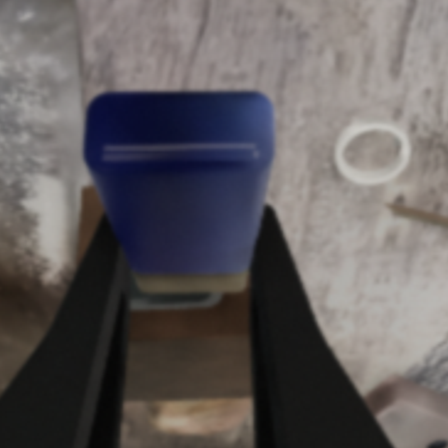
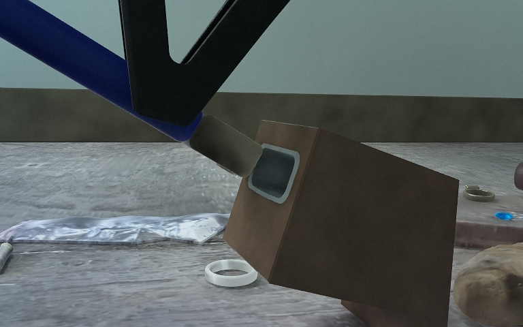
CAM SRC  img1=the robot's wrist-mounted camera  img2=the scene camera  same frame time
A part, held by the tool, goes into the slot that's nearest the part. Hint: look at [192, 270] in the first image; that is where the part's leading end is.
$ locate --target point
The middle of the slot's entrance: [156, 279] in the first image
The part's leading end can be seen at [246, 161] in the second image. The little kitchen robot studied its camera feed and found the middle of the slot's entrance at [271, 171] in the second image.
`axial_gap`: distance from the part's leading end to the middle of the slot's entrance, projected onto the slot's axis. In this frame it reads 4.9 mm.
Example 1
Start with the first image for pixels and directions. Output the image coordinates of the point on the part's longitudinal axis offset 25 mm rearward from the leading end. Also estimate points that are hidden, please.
[191, 239]

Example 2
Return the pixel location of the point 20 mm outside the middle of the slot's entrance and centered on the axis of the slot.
[143, 237]

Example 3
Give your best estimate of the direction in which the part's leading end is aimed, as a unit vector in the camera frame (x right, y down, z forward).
[0.02, 0.38, 0.93]

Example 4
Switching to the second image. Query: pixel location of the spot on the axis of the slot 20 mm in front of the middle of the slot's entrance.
[206, 150]

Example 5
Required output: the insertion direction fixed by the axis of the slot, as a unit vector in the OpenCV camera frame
[0.88, 0.28, 0.38]

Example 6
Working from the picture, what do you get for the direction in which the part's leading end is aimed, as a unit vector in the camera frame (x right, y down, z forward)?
[0.82, 0.50, 0.29]

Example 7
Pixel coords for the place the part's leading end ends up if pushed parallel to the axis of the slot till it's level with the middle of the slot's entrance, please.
[261, 166]

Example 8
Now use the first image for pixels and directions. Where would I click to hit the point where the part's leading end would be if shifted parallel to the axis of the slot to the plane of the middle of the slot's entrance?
[194, 279]

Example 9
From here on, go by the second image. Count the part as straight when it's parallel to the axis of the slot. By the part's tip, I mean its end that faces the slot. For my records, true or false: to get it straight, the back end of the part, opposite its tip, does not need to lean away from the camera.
True

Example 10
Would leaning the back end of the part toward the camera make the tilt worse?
No

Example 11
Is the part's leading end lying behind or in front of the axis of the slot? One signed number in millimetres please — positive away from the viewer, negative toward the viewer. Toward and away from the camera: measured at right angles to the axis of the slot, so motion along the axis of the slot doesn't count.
8.5

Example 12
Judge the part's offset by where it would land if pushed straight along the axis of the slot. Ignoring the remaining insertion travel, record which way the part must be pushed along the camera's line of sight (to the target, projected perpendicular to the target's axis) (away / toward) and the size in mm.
Toward, 8.5 mm

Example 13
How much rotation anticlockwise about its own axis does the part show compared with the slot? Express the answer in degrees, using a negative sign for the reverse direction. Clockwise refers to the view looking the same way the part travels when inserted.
-0.8

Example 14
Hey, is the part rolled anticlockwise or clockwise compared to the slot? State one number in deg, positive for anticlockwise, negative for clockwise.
-0.8

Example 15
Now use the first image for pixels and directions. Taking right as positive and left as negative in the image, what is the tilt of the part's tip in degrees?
-1.9°

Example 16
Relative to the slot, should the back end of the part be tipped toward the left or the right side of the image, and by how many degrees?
Toward the left side, 1.9 degrees

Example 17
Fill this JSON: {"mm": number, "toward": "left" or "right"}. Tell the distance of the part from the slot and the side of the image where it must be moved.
{"mm": 8.1, "toward": "left"}
